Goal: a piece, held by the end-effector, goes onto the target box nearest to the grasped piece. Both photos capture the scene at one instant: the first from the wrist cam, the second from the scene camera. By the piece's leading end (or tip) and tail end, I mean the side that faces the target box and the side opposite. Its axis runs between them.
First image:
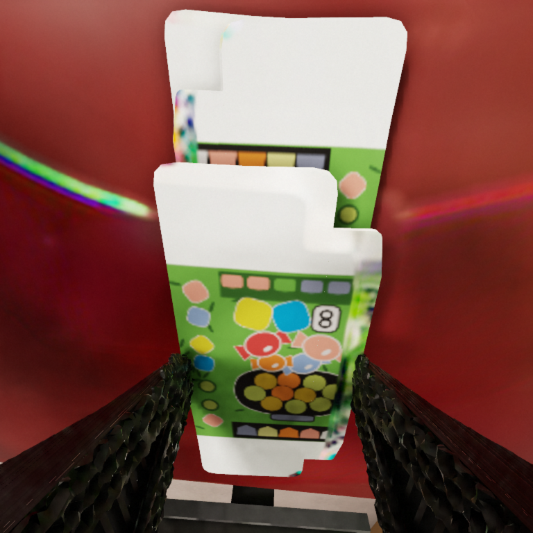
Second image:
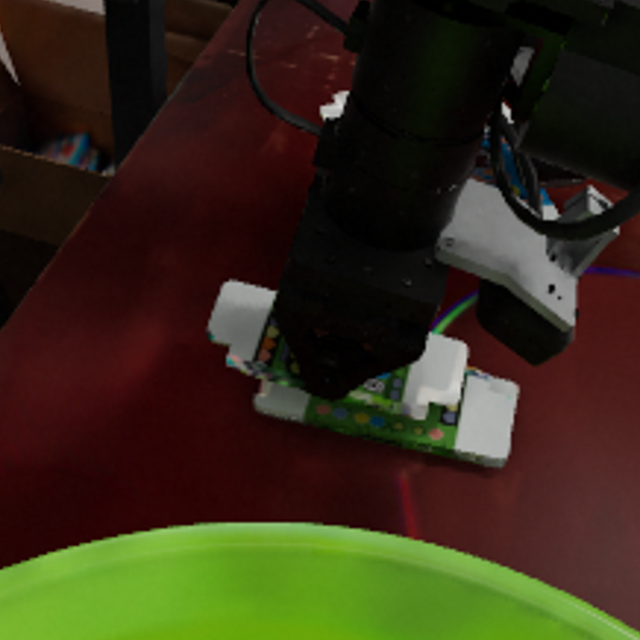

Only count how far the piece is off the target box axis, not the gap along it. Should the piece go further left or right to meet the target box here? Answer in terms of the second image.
right
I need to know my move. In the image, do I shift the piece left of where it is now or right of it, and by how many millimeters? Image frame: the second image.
Right of it, 29.9 mm
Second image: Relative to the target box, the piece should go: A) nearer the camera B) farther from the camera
A
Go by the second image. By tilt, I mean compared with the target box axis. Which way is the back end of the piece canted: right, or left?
It's canted right.
